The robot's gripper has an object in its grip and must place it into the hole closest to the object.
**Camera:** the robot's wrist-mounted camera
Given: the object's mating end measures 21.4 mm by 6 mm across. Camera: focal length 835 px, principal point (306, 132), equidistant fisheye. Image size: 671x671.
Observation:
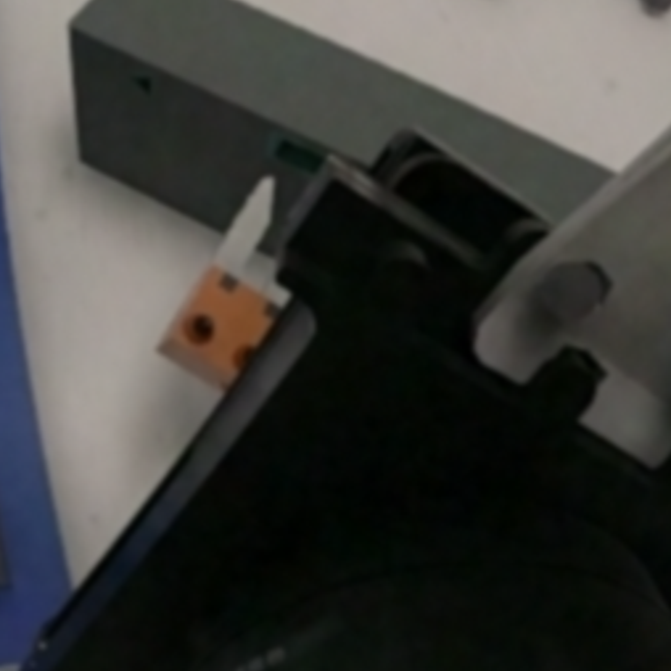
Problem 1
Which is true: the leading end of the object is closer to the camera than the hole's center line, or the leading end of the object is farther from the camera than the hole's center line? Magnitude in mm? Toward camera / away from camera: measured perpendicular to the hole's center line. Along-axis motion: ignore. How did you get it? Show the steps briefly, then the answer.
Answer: Leading end at (296, 200), hole at (316, 165)
Gap along the axis ≈ 12.5 mm
Pushed straight in, it lands at (316, 166)
Its miss has a component of 1.2 px farther from the camera
Scale that way ≈ 2.22 px/mm
Offset = 1.2 / 2.22 = 0.5 mm
=> 0.5 mm farther

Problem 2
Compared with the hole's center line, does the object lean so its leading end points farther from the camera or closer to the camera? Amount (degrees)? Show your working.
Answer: If it were straight, the object would be seen about 57° from end-on
It's seen about 62° from end-on
Its back end leans 62 - 57 = 5° farther from the camera, so its leading end points closer to the camera
=> 5° closer

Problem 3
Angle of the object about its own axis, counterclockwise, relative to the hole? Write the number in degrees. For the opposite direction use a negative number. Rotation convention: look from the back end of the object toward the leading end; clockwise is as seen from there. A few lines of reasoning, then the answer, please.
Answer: Across its leading end, its midline runs from (264, 178) to (328, 221)
Matched to the hole, that would run from (262, 183) to (331, 217)
So it's rolled about 16° clockwise
=> -16

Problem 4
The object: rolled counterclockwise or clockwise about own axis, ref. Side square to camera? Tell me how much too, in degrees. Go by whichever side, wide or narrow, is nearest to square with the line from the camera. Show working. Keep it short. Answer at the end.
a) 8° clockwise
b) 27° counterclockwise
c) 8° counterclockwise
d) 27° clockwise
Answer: Across its leading end, its midline runs from (264, 178) to (328, 221)
Square to the camera, that would run from (262, 181) to (330, 219)
So it's rolled about 8° clockwise
=> a

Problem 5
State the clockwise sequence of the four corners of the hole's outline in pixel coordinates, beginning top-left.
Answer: (277, 134), (363, 175), (355, 195), (272, 156)

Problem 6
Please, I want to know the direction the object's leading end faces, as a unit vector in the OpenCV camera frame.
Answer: [0.43, -0.72, 0.54]

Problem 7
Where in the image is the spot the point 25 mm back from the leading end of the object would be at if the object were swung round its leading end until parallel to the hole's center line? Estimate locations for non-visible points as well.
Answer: (253, 274)

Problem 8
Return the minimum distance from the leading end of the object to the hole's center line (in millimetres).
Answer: 0.5
